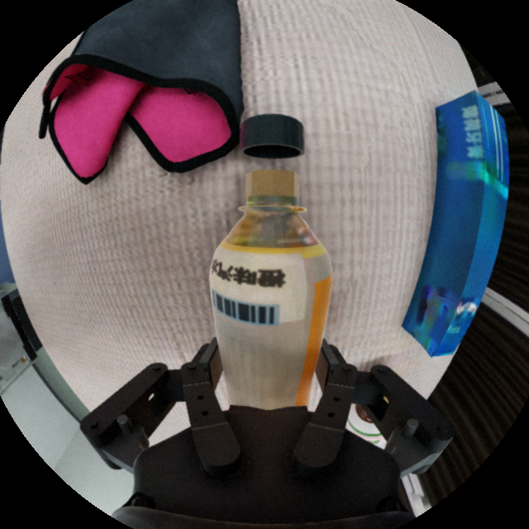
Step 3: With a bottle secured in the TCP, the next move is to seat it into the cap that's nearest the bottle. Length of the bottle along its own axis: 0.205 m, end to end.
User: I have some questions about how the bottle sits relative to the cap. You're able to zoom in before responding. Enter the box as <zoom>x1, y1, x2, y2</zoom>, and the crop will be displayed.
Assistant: <zoom>140, 110, 360, 330</zoom>
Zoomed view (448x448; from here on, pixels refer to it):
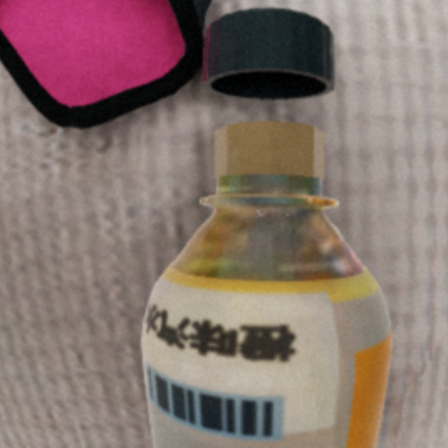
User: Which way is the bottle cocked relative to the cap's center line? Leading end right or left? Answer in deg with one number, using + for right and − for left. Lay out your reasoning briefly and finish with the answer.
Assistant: Leading end at (269, 131)
50 mm back along its center line: (266, 333)
If it were straight, that would be at (266, 331)
The difference has a component of 1.0 px right
At about 3.91 px/mm, that's 1.0 / 3.91 = 0.3 mm
Its back end leans asin(0.3 / 50) = 0° that way
=> 0
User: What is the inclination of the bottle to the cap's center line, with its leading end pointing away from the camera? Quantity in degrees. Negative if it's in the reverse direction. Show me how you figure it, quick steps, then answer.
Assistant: Leading end at (269, 131)
50 mm back along its center line: (266, 333)
If it were straight, that would be at (266, 331)
The difference has a component of 2.5 px toward the camera
At about 1.33 px/mm, that's 2.5 / 1.33 = 1.9 mm
Its back end leans asin(1.9 / 50) = 2° that way, so its leading end points away from the camera
=> +2
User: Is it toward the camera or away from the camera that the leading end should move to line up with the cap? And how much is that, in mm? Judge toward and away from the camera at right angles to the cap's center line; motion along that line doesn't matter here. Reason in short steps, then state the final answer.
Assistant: Leading end at (269, 131), cap at (268, 86)
Gap along the axis ≈ 11.3 mm
Pushed straight in, it lands at (270, 86)
Its miss has a component of 0.1 px toward the camera
Scale that way ≈ 0.98 px/mm
Offset = 0.1 / 0.98 = 0.1 mm
=> 0.1 mm away
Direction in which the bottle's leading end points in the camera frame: [0.01, -0.96, -0.26]
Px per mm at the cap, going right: 4.2
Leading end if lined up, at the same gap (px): (268, 131)
